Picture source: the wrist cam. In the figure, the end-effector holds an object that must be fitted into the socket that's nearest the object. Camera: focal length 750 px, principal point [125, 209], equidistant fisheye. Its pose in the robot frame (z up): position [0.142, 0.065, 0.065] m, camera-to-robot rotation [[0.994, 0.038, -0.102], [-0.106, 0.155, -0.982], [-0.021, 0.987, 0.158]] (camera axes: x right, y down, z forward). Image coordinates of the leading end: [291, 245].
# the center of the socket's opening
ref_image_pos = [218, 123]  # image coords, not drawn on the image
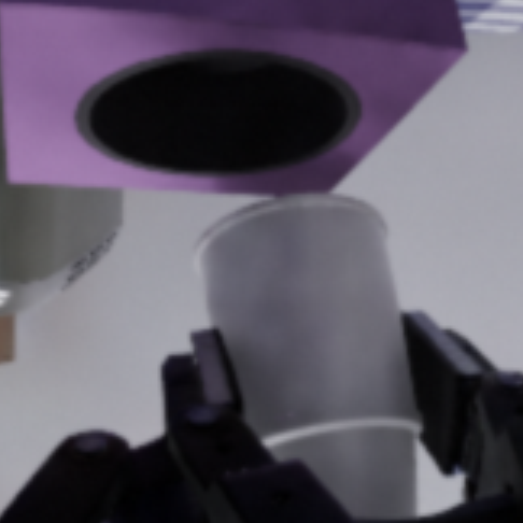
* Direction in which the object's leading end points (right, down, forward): [-0.05, -0.83, 0.55]
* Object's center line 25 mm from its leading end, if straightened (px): [296, 351]
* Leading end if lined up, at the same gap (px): [222, 198]
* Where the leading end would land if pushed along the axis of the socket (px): [286, 181]
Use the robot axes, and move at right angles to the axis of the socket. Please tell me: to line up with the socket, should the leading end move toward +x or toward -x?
-x
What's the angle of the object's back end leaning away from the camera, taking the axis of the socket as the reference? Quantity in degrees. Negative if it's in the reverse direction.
-12
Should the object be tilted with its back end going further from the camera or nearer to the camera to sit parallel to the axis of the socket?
Further
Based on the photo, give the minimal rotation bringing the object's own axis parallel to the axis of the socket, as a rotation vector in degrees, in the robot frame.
[13, -4, 2]
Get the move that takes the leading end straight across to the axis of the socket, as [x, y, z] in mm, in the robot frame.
[-17.4, 28.4, -14.5]
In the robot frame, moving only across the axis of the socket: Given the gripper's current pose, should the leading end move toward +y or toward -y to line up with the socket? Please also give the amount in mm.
28.4 mm +y
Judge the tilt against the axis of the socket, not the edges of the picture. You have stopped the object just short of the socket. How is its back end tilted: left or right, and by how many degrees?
Right, 6°
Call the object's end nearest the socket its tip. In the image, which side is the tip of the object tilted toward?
Left
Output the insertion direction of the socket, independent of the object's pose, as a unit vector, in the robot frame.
[-0.06, -0.48, -0.87]
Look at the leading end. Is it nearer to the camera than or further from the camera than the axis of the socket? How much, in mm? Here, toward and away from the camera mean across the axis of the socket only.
33.5 mm further
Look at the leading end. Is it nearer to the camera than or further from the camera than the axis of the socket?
Further
